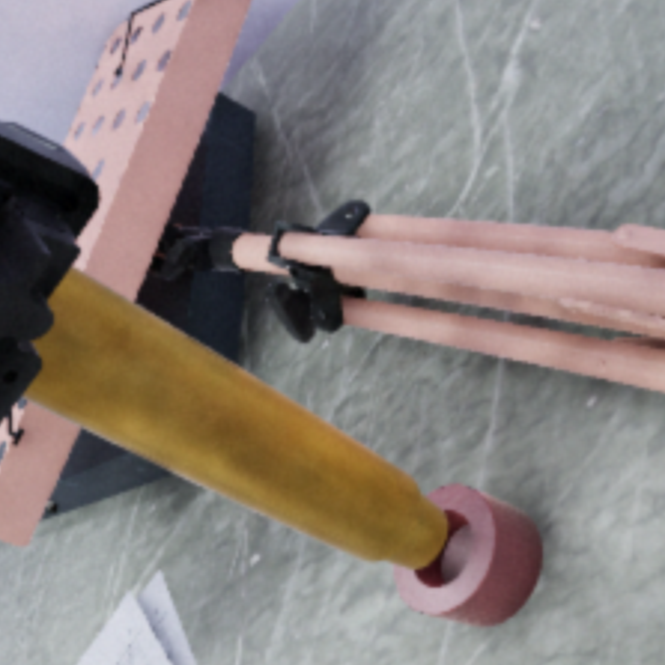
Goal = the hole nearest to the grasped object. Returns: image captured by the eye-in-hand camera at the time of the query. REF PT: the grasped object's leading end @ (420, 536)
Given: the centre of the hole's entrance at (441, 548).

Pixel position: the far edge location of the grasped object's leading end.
(398, 528)
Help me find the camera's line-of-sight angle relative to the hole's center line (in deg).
40.3 deg
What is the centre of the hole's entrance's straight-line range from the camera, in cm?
29.3 cm
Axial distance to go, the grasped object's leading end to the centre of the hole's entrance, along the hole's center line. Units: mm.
21.8 mm
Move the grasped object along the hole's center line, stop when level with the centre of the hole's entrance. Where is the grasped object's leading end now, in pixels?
(458, 549)
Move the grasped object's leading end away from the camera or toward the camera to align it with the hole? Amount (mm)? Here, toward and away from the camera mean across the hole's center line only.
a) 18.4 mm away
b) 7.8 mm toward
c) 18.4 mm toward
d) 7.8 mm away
d
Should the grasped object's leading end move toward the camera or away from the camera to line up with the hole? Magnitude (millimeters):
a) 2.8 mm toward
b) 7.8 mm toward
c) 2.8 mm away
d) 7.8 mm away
d
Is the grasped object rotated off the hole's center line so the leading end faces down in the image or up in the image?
down
